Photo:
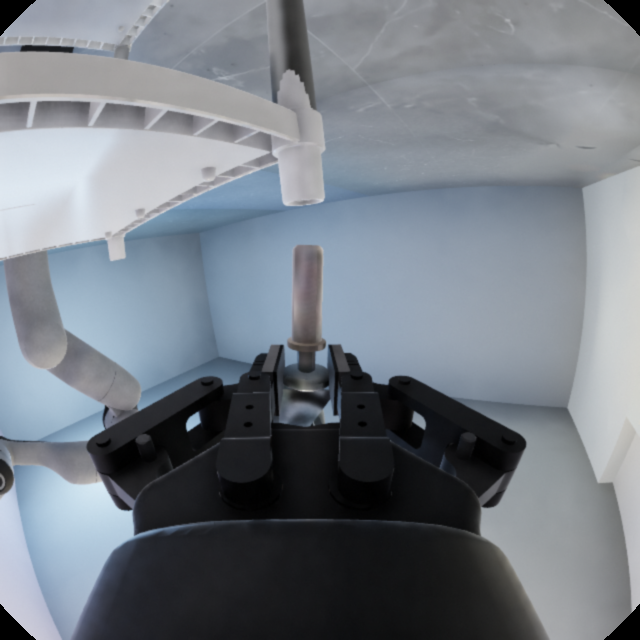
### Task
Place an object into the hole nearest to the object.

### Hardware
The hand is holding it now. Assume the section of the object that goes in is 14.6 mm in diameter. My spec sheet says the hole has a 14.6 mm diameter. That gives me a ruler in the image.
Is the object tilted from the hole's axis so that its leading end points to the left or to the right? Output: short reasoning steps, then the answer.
Leading end at (308, 245)
50 mm back along its center line: (304, 346)
If it were straight, that would be at (318, 345)
The difference has a component of 13.6 px to the left
At about 1.99 px/mm, that's 13.6 / 1.99 = 6.8 mm
Its rear end leans asin(6.8 / 50) = 8° that way, so its leading end points to the right
=> right
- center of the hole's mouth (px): (304, 202)
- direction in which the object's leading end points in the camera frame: [0.04, -0.97, -0.23]
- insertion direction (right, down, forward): [-0.10, -0.96, -0.25]
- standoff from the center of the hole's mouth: 21.0 mm
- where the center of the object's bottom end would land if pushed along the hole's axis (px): (303, 201)
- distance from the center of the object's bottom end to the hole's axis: 2.2 mm
